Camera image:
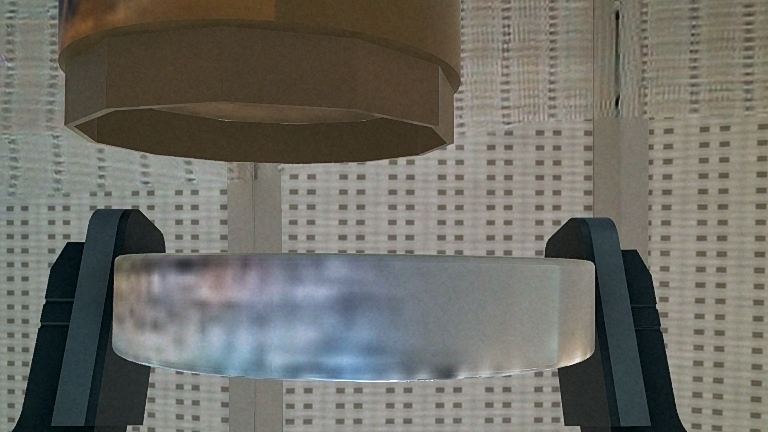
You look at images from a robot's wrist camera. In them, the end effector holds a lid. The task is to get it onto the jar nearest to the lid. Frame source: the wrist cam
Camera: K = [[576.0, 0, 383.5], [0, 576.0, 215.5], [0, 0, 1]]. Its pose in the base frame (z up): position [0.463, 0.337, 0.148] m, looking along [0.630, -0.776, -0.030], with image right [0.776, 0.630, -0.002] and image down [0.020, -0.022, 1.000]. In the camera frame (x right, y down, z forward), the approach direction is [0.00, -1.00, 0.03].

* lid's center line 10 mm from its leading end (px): (358, 314)
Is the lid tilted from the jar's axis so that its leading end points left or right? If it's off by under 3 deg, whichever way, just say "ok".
ok
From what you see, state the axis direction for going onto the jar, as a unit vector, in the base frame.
[0.00, 0.00, -1.00]
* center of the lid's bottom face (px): (359, 260)
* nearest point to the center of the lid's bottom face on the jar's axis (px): (270, 257)
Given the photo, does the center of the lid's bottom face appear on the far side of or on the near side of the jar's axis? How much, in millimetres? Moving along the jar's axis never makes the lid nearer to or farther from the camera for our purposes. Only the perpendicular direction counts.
near side, 14.4 mm
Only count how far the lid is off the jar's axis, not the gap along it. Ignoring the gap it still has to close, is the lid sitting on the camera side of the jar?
Yes
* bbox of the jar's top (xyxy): [67, 101, 453, 164]
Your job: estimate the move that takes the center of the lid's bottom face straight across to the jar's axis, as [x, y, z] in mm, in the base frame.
[-7.1, -21.4, 0.0]
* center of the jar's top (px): (271, 142)
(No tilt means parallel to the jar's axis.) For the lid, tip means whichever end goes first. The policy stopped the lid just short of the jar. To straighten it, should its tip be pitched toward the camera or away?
Its tip should be pitched toward the camera.
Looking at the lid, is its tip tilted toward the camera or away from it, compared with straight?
away
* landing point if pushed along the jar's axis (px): (359, 133)
